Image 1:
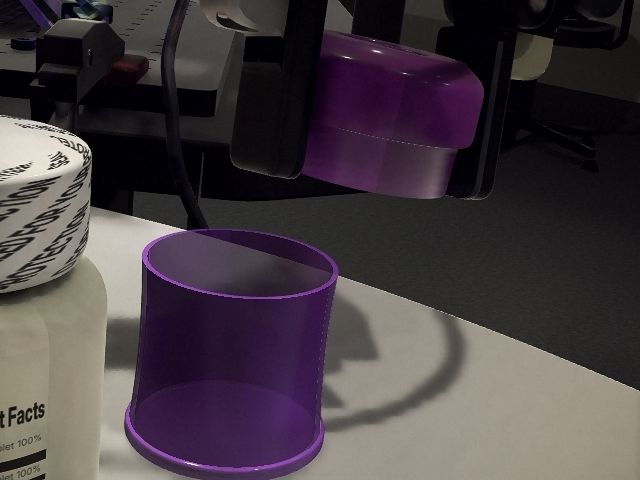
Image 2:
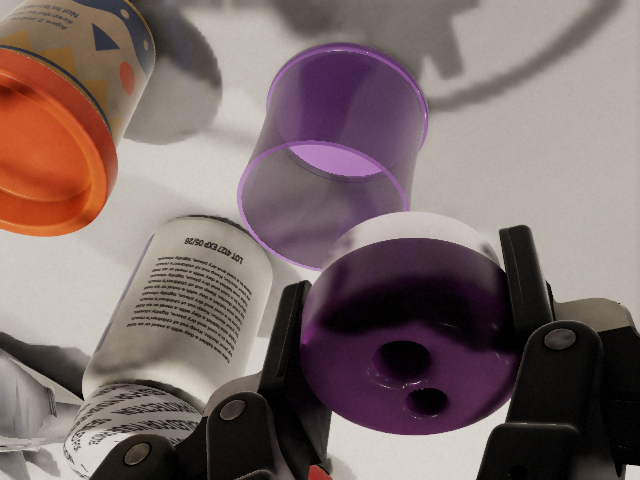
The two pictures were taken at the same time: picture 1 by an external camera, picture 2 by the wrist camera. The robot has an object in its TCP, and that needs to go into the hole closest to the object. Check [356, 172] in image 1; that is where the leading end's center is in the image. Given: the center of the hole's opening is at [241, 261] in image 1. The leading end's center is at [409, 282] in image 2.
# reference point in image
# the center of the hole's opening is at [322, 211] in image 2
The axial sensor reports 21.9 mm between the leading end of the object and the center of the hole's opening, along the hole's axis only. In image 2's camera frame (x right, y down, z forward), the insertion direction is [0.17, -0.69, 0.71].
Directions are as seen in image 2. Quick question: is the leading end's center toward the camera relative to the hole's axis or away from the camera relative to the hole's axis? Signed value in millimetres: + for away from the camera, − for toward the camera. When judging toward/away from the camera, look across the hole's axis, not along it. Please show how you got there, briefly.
Image 2: leading end at [409, 282], hole at [322, 211]
Image 1: leading end at [356, 172], hole at [241, 261]
Let g be the gap along the axis, d the offset away from image 2's camera, and s the offset to the right in image 2
s ≈ 23.3 mm
In image 2 it looks 10.3 mm out along the axis: 0.68 g + 0.73 d - 0.07 s = 10.3
In image 1 it looks 21.8 mm out along the axis: 0.94 g - 0.35 d - 0.01 s = 21.8
Solving: g = 21.9 mm, d = -4.1 mm
Answer: -4.1

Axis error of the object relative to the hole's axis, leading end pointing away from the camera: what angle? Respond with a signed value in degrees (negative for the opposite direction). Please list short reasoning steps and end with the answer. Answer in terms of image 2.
If it were straight, the object would be seen about 47° from end-on
It's seen about 43° from end-on
Its back end leans 47 - 43 = 4° toward the camera, so its leading end points away from the camera
Answer: 4
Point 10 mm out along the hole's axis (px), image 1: [245, 218]
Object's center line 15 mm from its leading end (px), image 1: [372, 105]
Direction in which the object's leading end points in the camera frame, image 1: [-0.22, 0.95, 0.23]
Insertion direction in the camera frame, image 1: [-0.11, 0.94, 0.32]
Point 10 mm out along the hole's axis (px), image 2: [315, 239]
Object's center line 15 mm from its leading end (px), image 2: [412, 331]
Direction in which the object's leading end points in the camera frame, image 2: [0.06, -0.64, 0.76]
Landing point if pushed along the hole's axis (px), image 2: [418, 216]
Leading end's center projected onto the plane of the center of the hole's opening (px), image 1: [344, 265]

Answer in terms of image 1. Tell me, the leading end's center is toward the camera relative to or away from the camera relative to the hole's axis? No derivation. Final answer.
Away
